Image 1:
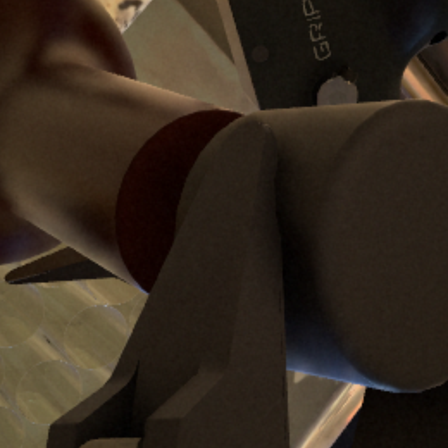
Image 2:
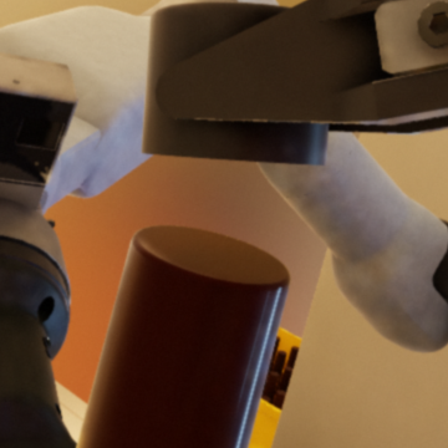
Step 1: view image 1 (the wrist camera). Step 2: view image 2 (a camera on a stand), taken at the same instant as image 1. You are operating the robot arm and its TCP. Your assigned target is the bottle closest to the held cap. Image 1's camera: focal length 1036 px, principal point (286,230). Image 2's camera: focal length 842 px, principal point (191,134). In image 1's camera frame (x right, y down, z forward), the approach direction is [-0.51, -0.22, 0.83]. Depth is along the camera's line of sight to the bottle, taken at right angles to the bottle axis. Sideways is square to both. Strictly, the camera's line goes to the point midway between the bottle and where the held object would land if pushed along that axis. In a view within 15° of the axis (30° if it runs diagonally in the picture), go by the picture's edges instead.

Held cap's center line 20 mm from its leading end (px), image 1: (401,244)

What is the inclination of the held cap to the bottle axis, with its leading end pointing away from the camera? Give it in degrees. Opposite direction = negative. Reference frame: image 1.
-5.7

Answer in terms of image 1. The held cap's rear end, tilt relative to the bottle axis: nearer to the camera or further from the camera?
Further
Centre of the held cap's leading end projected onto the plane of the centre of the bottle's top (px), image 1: (216,209)

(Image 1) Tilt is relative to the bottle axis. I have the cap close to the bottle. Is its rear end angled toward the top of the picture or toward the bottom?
Top
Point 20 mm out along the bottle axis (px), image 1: (291,247)
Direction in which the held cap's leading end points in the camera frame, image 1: [-0.66, -0.04, 0.75]
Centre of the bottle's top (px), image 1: (214,213)
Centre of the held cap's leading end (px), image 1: (278,236)
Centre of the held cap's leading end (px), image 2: (233,159)
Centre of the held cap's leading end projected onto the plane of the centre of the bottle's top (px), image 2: (209,251)
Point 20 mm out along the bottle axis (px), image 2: (241,140)
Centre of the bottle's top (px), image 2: (212,252)
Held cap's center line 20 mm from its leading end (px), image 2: (240,40)
